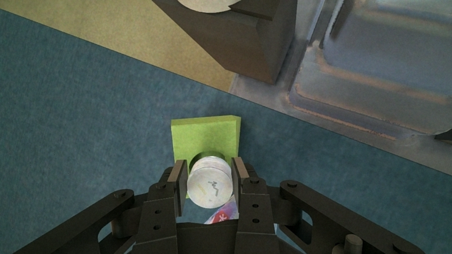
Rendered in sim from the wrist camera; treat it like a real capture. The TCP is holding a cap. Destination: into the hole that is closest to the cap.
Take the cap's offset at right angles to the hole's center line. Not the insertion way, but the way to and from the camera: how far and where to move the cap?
2 mm farther from the camera
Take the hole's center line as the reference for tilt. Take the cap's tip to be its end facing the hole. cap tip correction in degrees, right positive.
-11
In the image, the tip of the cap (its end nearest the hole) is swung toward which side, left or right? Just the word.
right
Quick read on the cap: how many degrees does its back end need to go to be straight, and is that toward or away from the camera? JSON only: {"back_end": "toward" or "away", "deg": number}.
{"back_end": "away", "deg": 9}
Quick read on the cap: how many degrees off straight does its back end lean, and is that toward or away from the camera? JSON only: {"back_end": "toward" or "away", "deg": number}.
{"back_end": "toward", "deg": 9}
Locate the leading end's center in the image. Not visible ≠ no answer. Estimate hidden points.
(211, 174)
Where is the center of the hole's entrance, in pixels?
(208, 168)
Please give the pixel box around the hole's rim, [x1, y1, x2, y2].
[188, 150, 228, 185]
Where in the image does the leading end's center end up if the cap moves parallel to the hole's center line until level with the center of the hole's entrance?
(209, 166)
